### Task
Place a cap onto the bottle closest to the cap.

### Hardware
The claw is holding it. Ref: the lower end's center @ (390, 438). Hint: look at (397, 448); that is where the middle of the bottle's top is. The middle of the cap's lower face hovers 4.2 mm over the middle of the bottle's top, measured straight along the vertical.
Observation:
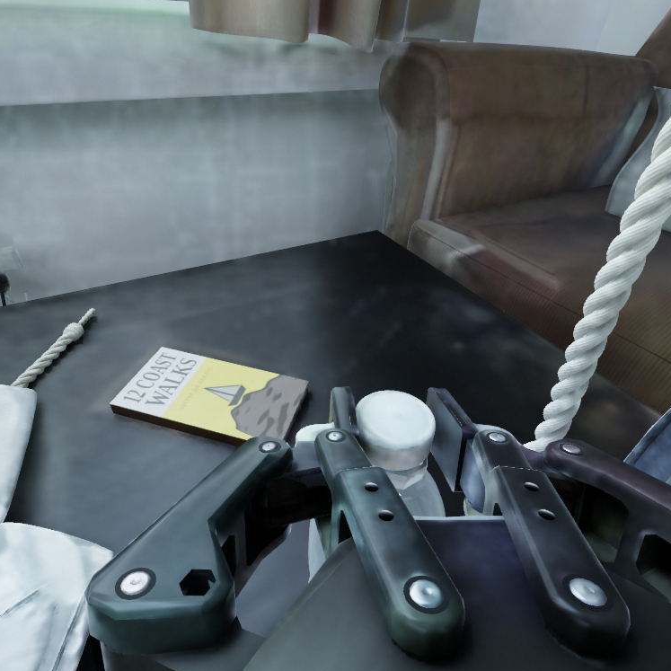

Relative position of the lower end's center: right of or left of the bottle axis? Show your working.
Lower end at (390, 438), bottle at (397, 448)
Gap along the axis ≈ 4.2 mm
Pushed straight on, it lands at (389, 445)
Its miss has a component of 8.5 px left
Scale that way ≈ 2.69 px/mm
Offset = 8.5 / 2.69 = 3.2 mm
Answer: left

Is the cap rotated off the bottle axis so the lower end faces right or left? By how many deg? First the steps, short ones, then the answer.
Lower end at (390, 438)
10 mm back along its center line: (393, 419)
If it were straight, that would be at (394, 420)
The difference has a component of 1.2 px left
At about 2.83 px/mm, that's 1.2 / 2.83 = 0.4 mm
Its rear end leans asin(0.4 / 10) = 2° that way, so its lower end points right
Answer: 2 degrees right

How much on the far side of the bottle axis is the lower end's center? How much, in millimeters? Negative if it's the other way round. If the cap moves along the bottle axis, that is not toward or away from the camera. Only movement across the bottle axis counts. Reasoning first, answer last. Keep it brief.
Lower end at (390, 438), bottle at (397, 448)
Gap along the axis ≈ 4.2 mm
Pushed straight on, it lands at (389, 445)
Its miss has a component of 0.9 px farther from the camera
Scale that way ≈ 2.07 px/mm
Offset = 0.9 / 2.07 = 0.4 mm
Answer: 0.4
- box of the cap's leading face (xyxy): [351, 410, 430, 471]
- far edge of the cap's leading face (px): (397, 411)
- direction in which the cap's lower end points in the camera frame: [-0.03, 0.81, 0.59]
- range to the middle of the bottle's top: 16.9 cm
